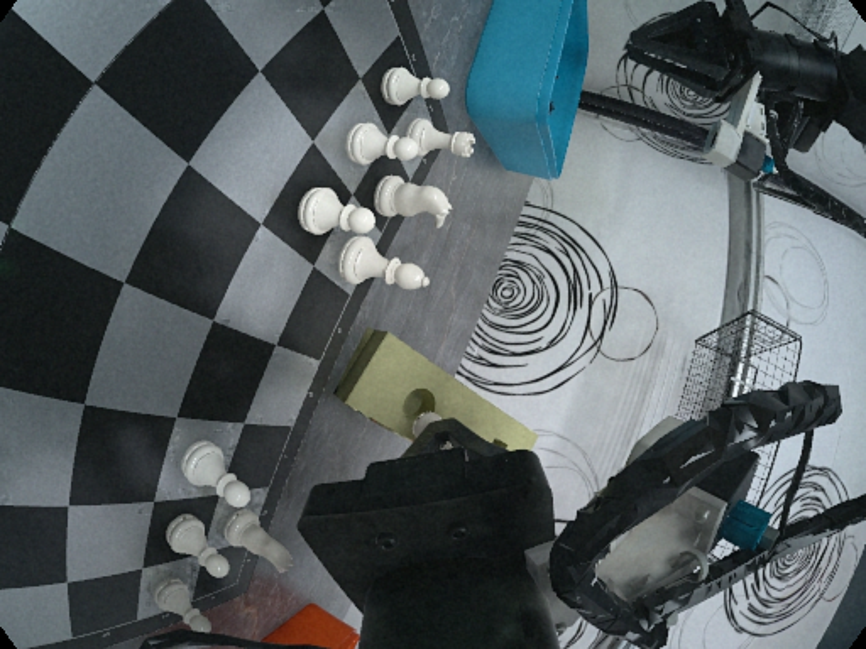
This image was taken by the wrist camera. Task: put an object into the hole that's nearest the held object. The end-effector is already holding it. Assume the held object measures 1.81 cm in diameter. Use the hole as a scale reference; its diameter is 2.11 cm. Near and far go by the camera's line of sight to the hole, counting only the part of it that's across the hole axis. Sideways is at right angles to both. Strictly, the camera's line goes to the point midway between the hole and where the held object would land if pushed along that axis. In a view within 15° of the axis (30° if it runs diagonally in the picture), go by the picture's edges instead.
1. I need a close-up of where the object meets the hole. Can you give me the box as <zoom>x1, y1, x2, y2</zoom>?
<zoom>340, 350, 510, 520</zoom>
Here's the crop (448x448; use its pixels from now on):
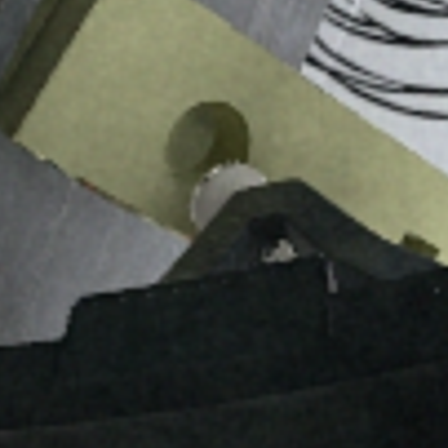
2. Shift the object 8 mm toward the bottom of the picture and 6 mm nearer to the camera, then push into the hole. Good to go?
No. That move goes the wrong way. Swing the object's tail end 3.8° toward the top of the picture and 3.1° nearer to the camera, pivoting on its leading end. Shift the object 8 mm toward the top of the picture and 6 mm nearer to the camera. Then slide it straight in.
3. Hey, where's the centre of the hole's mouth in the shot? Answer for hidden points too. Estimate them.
(209, 147)
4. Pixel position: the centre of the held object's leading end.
(224, 198)
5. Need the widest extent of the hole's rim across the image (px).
95 px
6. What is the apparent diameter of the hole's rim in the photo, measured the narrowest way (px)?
81 px
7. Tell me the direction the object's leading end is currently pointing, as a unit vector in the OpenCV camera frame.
[-0.50, -0.12, 0.86]
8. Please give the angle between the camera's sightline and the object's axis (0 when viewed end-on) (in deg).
36.6°
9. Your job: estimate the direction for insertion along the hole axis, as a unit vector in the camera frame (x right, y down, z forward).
[-0.49, -0.04, 0.87]
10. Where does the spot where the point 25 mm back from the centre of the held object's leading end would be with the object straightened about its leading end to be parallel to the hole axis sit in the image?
(285, 233)
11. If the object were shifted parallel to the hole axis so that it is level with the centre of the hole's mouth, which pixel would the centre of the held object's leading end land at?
(211, 191)
